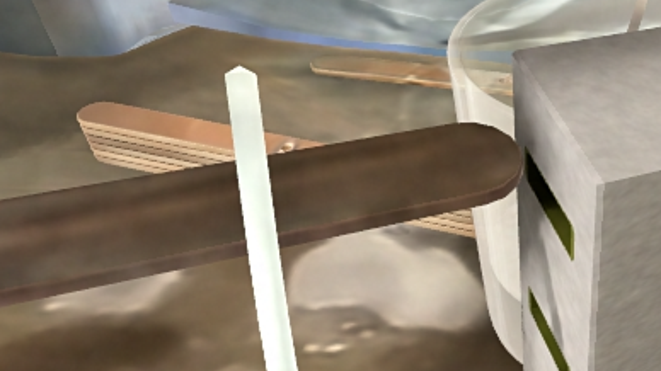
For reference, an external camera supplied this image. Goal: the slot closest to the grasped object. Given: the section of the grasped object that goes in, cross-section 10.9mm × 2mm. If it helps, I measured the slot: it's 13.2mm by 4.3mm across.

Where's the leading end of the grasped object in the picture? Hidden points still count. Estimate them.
[520, 153]
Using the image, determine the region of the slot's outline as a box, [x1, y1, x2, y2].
[526, 149, 571, 257]
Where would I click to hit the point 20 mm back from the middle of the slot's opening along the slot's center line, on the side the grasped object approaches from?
[349, 247]
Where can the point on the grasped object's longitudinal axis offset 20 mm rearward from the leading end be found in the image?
[318, 190]
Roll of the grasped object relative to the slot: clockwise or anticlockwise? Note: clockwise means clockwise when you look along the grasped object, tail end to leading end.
Clockwise
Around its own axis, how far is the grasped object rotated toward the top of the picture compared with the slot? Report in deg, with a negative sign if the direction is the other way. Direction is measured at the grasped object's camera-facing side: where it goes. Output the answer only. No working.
-6.7
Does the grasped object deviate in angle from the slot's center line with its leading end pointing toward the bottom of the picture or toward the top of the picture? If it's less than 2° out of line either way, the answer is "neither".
neither
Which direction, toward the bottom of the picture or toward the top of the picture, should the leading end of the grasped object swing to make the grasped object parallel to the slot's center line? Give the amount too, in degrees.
1.0° up
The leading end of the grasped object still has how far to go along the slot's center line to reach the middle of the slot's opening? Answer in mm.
1.4 mm
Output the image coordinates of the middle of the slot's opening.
[548, 201]
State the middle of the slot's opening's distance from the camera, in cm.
8.6 cm
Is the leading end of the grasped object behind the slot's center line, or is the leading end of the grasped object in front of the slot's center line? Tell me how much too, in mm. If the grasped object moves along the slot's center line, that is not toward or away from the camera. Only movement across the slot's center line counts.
1.0 mm behind
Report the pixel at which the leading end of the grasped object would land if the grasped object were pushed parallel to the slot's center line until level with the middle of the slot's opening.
[533, 150]
